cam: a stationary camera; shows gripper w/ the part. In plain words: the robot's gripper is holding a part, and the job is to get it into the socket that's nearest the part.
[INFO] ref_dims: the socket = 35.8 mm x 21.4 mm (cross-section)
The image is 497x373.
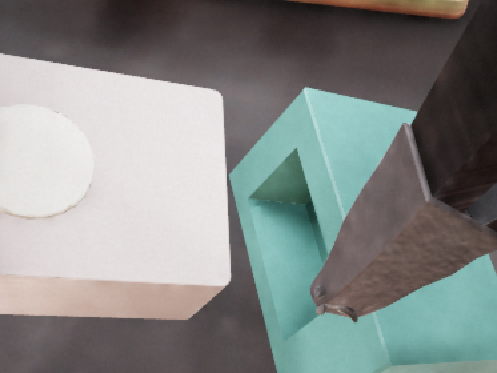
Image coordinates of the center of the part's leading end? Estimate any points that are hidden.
(207, 207)
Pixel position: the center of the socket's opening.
(290, 244)
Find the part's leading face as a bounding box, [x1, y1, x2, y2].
[187, 90, 231, 320]
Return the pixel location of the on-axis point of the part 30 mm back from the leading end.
(22, 189)
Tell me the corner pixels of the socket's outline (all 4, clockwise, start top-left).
(296, 147), (341, 298), (283, 342), (247, 198)
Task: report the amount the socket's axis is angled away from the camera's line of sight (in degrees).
55°
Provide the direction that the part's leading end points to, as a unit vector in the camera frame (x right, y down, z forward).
[0.89, 0.07, 0.45]
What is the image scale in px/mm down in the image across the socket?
4.7
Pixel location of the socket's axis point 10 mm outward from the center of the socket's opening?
(250, 242)
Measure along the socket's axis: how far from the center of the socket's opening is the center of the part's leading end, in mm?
29 mm
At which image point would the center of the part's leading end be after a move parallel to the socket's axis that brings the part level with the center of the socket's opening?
(337, 219)
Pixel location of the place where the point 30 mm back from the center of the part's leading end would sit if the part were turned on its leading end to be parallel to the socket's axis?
(30, 191)
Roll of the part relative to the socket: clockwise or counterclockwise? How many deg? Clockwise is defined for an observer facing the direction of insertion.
clockwise, 10°
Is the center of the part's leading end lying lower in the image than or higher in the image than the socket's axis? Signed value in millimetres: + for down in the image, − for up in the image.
-6
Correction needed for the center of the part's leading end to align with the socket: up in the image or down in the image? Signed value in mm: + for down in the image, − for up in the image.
+6
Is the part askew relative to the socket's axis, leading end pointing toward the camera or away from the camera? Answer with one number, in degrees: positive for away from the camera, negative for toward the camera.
-12
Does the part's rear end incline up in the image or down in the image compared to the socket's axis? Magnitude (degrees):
up, 1°
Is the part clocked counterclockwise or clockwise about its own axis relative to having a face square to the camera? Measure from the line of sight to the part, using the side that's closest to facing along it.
counterclockwise
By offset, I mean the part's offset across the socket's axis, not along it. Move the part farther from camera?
Yes
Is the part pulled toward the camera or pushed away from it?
pulled
